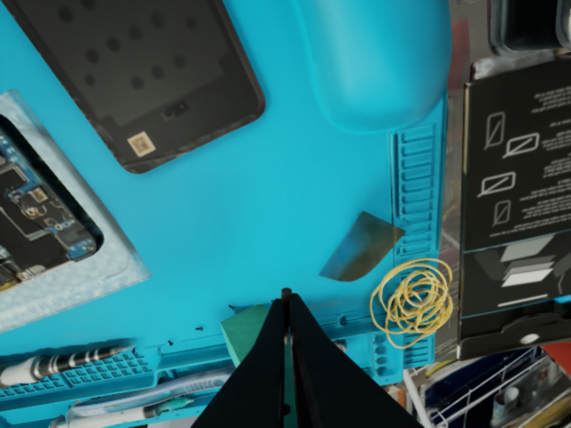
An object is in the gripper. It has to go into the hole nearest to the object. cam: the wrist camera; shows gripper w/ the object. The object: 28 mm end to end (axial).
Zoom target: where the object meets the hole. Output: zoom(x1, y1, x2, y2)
zoom(220, 238, 410, 428)
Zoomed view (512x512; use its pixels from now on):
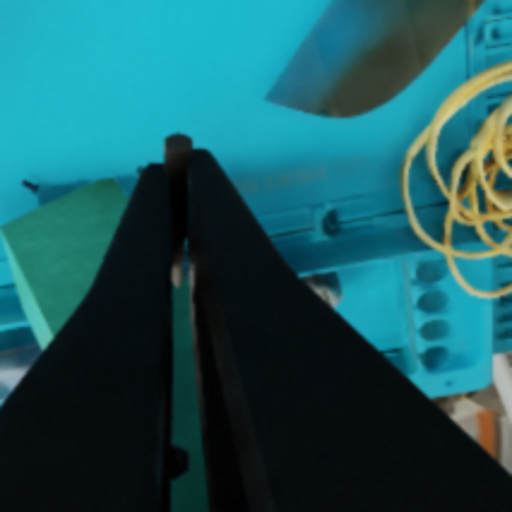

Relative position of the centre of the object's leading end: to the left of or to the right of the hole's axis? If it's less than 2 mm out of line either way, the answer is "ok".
Right

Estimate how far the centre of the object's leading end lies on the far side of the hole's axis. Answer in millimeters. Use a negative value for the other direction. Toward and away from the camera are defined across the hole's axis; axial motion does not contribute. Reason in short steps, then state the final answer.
Leading end at (177, 285), hole at (173, 461)
Gap along the axis ≈ 32.9 mm
Pushed straight in, it lands at (199, 421)
Its miss has a component of 32.5 px further from the camera
Scale that way ≈ 6.13 px/mm
Offset = 32.5 / 6.13 = 5.3 mm
=> 5.3

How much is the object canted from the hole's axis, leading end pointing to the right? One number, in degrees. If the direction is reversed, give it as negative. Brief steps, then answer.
Leading end at (177, 285)
20 mm back along its center line: (178, 184)
If it were straight, that would be at (160, 184)
The difference has a component of 17.4 px to the right
At about 7.27 px/mm, that's 17.4 / 7.27 = 2.4 mm
Its rear end leans asin(2.4 / 20) = 7° that way, so its leading end points to the left
=> -7

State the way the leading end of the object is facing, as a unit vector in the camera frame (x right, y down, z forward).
[-0.01, 0.89, 0.45]
